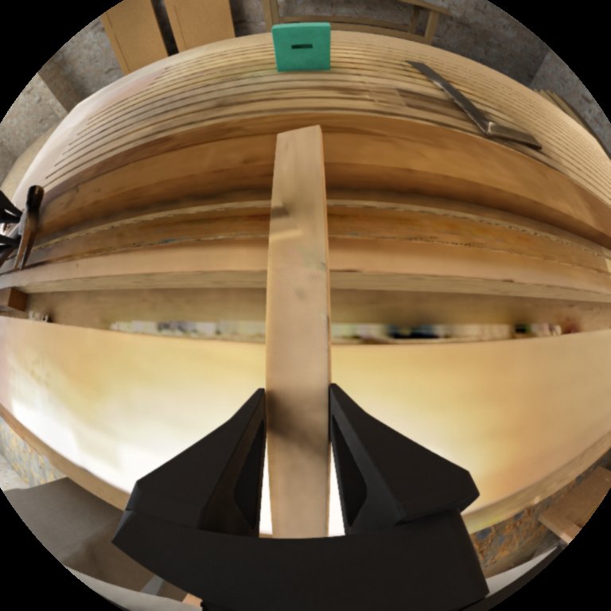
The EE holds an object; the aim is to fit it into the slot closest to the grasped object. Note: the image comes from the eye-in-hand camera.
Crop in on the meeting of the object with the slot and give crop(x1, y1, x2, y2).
crop(160, 10, 460, 310)
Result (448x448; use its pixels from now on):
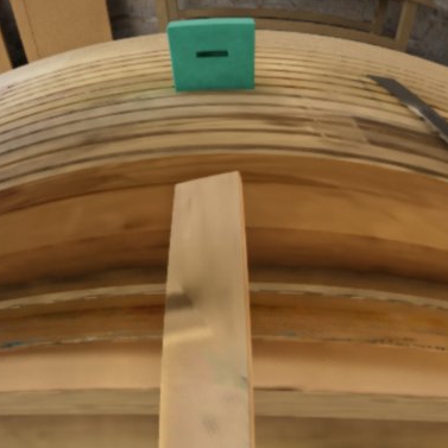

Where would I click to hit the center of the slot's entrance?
[212, 53]

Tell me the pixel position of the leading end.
[208, 180]

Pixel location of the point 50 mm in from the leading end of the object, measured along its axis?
[207, 260]

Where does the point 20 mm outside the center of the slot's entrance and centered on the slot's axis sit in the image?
[211, 58]

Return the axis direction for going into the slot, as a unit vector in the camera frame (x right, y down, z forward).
[0.01, -0.97, 0.24]

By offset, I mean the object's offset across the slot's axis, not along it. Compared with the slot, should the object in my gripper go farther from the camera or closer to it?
It should go farther from the camera.

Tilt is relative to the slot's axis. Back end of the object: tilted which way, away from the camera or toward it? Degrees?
Away from the camera, 3°

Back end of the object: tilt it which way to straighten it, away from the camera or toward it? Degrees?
Toward the camera, 3°

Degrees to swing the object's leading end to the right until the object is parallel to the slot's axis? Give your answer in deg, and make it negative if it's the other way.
1

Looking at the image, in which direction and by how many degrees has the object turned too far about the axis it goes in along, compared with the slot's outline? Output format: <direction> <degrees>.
counterclockwise 14

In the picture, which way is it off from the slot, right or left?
right

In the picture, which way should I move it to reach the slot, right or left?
left
